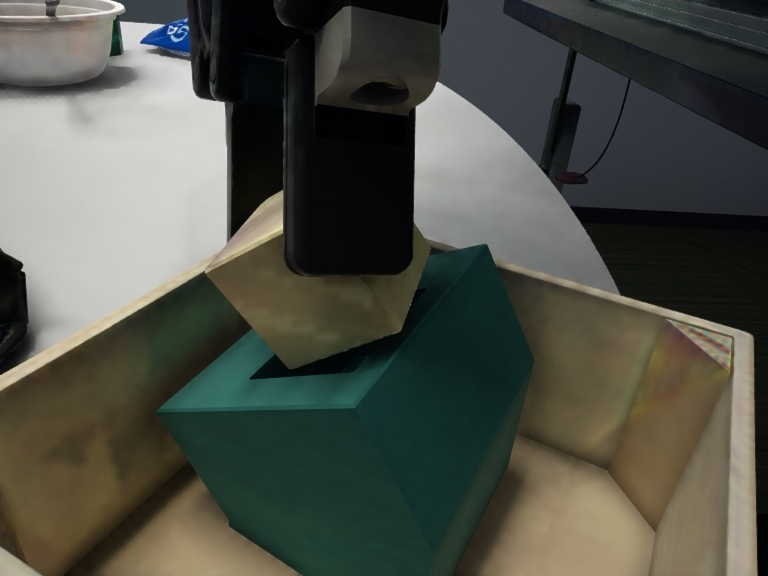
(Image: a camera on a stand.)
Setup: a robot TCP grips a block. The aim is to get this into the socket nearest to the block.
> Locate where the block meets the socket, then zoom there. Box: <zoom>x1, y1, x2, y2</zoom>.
<zoom>90, 40, 560, 510</zoom>
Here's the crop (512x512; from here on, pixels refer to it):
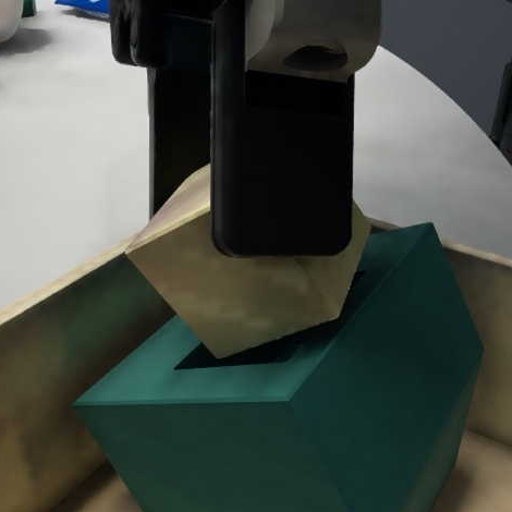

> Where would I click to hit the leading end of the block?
(297, 292)

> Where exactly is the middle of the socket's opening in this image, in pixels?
(270, 319)

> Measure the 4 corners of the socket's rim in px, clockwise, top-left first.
(171, 370), (258, 288), (367, 269), (287, 362)

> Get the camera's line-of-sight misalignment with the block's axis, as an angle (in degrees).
67°

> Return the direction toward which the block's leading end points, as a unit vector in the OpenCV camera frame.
[0.55, 0.74, 0.38]

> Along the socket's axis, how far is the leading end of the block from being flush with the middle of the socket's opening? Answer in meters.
0.0048 m

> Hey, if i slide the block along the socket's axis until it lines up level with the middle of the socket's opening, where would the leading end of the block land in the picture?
(307, 312)

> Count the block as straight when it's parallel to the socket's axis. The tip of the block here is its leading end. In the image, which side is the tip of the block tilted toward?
Right

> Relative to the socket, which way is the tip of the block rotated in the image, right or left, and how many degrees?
Right, 10 degrees

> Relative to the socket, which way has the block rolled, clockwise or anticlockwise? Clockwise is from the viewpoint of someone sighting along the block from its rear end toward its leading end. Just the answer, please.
anticlockwise

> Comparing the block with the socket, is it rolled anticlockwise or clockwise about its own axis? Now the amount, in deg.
anticlockwise, 11°

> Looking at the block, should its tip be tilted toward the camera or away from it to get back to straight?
toward

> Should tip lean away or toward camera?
toward

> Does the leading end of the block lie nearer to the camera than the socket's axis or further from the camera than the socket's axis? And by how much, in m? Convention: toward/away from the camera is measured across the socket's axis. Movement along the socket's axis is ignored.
nearer, 0.0063 m

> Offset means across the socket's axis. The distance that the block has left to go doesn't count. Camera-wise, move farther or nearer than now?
Farther
